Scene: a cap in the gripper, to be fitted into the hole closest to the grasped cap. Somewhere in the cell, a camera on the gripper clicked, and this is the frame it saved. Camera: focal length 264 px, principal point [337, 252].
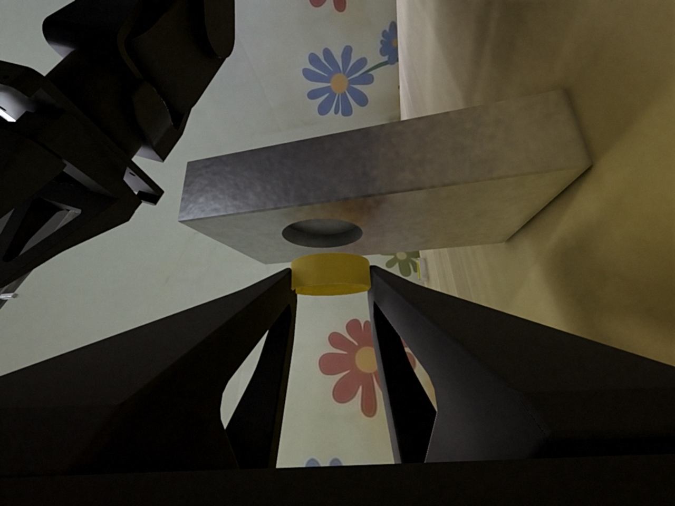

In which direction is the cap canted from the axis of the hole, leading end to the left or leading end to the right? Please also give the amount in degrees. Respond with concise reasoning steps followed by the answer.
Leading end at [330, 262]
10 mm back along its center line: [330, 289]
If it were straight, that would be at [330, 289]
The difference has a component of 0.4 px to the right
At about 2.77 px/mm, that's 0.4 / 2.77 = 0.1 mm
Its rear end leans asin(0.1 / 10) = 1° that way, so its leading end points to the left
Answer: left, 1°
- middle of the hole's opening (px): [322, 235]
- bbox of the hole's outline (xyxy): [281, 218, 362, 247]
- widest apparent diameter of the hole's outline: 81 px
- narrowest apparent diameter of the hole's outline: 29 px
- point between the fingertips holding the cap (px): [331, 281]
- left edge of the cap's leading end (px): [290, 264]
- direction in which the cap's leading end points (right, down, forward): [-0.04, -0.96, 0.29]
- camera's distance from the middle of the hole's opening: 10.0 cm
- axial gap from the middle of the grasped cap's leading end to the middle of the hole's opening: 10.3 mm
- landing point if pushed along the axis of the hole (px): [329, 237]
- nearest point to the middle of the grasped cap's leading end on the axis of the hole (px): [322, 261]
